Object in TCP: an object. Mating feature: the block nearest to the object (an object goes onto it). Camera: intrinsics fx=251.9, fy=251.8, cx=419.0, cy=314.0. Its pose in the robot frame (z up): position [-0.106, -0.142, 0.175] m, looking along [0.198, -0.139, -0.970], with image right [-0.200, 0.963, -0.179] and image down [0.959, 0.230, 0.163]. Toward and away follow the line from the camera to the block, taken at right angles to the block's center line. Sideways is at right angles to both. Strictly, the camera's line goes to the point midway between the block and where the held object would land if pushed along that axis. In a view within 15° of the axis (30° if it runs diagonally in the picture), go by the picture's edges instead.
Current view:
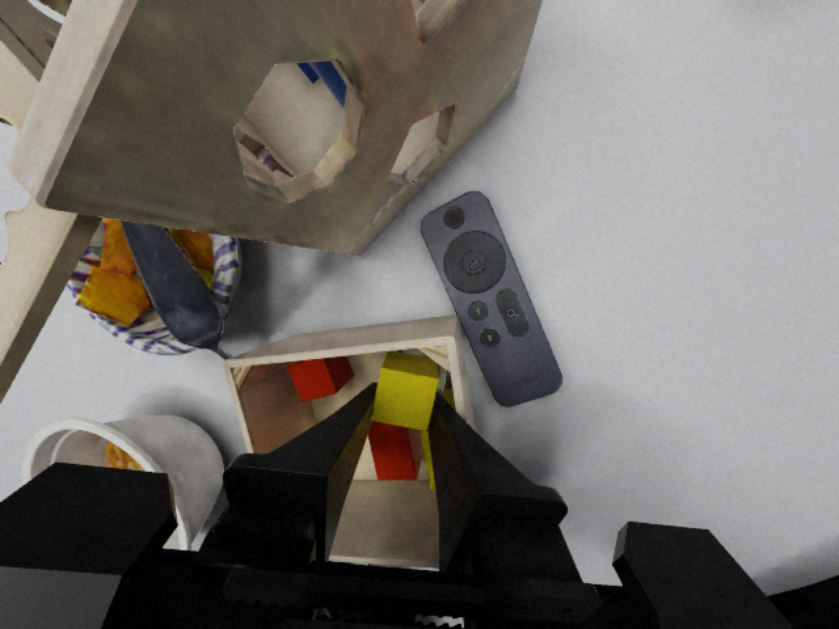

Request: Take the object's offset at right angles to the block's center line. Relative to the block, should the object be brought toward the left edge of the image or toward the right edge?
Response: It should be brought toward the right edge.
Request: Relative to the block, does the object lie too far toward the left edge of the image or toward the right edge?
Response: It lies too far toward the left edge.
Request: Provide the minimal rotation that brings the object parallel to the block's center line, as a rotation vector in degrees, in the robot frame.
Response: [9, 1, 0]
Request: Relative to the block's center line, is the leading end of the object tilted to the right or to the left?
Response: left
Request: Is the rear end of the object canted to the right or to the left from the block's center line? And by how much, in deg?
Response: right, 9°
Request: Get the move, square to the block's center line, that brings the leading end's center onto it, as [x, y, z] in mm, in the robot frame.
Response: [-2.7, 7.6, 0.0]
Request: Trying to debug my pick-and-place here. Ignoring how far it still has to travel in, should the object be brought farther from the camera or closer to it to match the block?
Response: Closer
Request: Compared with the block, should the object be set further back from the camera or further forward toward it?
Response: Further forward
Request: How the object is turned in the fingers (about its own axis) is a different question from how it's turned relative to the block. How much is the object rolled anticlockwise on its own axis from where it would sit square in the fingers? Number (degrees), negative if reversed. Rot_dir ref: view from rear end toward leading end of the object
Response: -2
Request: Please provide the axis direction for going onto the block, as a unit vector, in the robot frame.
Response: [0.00, 0.00, -1.00]
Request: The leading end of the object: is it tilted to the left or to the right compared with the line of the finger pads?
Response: right
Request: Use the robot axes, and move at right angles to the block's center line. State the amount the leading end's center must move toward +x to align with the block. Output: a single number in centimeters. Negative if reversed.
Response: -0.27
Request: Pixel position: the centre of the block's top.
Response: [421, 374]
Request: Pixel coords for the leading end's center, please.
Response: [407, 377]
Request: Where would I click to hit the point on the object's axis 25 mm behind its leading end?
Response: [404, 398]
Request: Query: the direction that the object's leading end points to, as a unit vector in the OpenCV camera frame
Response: [0.02, -0.19, 0.98]
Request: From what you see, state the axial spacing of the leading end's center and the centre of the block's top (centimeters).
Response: 0.30 cm
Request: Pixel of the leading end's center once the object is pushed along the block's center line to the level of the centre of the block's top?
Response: [408, 375]
